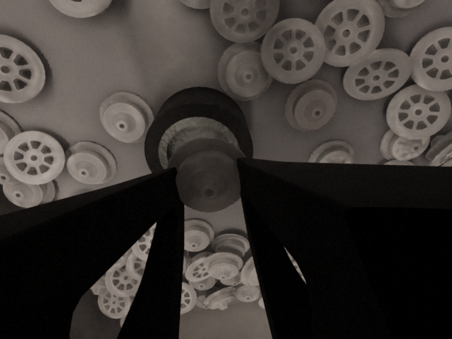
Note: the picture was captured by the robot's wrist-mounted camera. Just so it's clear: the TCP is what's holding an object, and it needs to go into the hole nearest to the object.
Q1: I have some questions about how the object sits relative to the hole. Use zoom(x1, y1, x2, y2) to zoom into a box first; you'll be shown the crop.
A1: zoom(60, 0, 300, 240)
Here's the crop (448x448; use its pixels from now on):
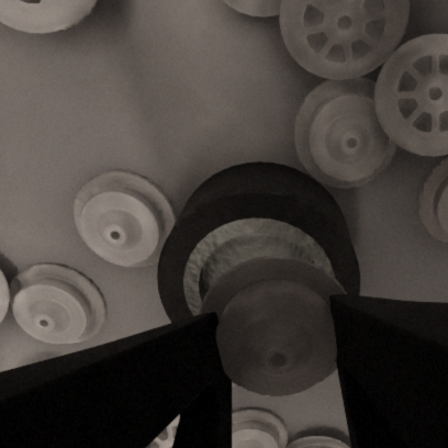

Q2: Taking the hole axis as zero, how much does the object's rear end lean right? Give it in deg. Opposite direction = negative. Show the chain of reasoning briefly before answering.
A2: Leading end at x=277, y=326
10 mm back along its center line: x=278, y=355
If it were straight, that would be at x=276, y=359
The difference has a component of 1.2 px right
At about 6.05 px/mm, that's 1.2 / 6.05 = 0.2 mm
Its rear end leans asin(0.2 / 10) = 1° that way, so its leading end points left
Answer: +1

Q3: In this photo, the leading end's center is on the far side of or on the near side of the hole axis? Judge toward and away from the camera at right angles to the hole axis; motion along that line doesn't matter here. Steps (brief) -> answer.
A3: Leading end at x=277, y=326, hole at x=260, y=290
Gap along the axis ≈ 33.9 mm
Pushed straight in, it lands at x=278, y=250
Its miss has a component of 40.7 px to the near side
Scale that way ≈ 3.59 px/mm
Offset = 40.7 / 3.59 = 11.3 mm
Answer: near side

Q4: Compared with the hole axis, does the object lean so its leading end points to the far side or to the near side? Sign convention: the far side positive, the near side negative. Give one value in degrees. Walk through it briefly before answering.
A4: Leading end at x=277, y=326
10 mm back along its center line: x=278, y=355
If it were straight, that would be at x=276, y=359
The difference has a component of 4.5 px to the near side
At about 4.86 px/mm, that's 4.5 / 4.86 = 0.9 mm
Its rear end leans asin(0.9 / 10) = 5° that way, so its leading end points to the far side
Answer: +5

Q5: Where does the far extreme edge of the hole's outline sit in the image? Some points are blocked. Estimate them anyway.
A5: x=257, y=340

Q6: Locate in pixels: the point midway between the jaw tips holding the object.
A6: x=279, y=336

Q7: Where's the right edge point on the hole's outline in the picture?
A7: x=320, y=294

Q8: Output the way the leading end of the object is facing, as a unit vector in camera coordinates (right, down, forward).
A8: [-0.07, -0.45, 0.89]

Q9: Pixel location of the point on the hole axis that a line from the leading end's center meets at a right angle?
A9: x=252, y=373

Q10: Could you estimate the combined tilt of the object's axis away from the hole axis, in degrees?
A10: 5
